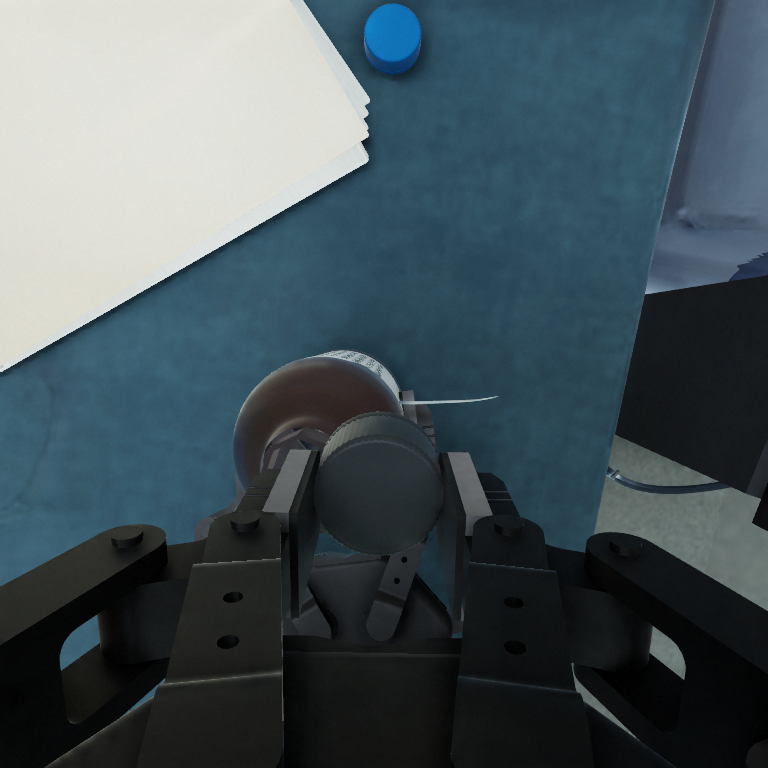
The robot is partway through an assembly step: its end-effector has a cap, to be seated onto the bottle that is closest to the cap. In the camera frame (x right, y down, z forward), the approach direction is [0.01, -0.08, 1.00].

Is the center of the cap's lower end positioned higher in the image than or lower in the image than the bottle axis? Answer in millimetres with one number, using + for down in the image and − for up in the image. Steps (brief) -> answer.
Leading end at (379,467), bottle at (301,475)
Gap along the axis ≈ 28.0 mm
Pushed straight on, it lands at (381,448)
Its miss has a component of 27.1 px up in the image
Scale that way ≈ 3.35 px/mm
Offset = 27.1 / 3.35 = 8.1 mm
=> -8.1
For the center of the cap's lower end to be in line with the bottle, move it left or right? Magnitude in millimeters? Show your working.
Leading end at (379,467), bottle at (301,475)
Gap along the axis ≈ 28.0 mm
Pushed straight on, it lands at (381,448)
Its miss has a component of 80.6 px right
Scale that way ≈ 3.39 px/mm
Offset = 80.6 / 3.39 = 23.8 mm
=> 23.8 mm left
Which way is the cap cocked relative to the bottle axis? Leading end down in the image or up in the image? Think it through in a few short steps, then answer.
Leading end at (379,467)
10 mm back along its center line: (379,483)
If it were straight, that would be at (379,476)
The difference has a component of 6.8 px down in the image
At about 4.18 px/mm, that's 6.8 / 4.18 = 1.6 mm
Its back end leans asin(1.6 / 10) = 9° that way, so its leading end points up in the image
=> up
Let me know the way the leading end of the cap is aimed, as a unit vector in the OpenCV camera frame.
[0.01, -0.24, 0.97]
